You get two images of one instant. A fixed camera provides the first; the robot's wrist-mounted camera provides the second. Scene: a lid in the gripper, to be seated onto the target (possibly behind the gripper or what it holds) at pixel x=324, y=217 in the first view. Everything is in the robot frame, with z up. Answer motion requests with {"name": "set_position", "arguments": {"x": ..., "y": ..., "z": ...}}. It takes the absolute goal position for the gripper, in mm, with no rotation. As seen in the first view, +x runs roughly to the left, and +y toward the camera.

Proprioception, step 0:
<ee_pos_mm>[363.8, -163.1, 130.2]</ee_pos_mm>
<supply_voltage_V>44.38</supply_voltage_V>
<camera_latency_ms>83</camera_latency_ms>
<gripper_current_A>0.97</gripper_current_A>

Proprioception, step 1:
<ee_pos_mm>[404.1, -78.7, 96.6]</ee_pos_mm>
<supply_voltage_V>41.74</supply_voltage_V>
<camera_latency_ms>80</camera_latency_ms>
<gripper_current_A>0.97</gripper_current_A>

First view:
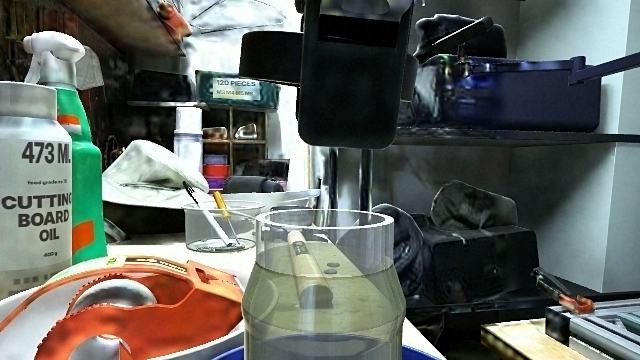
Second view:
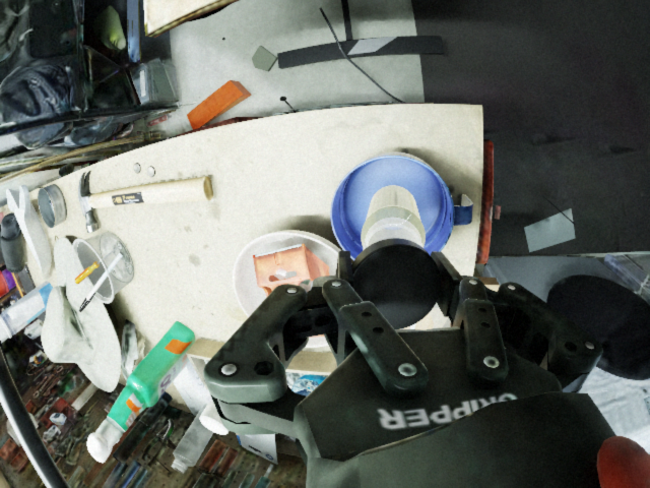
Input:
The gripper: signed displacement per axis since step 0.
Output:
[40.3, 84.4, -33.6]
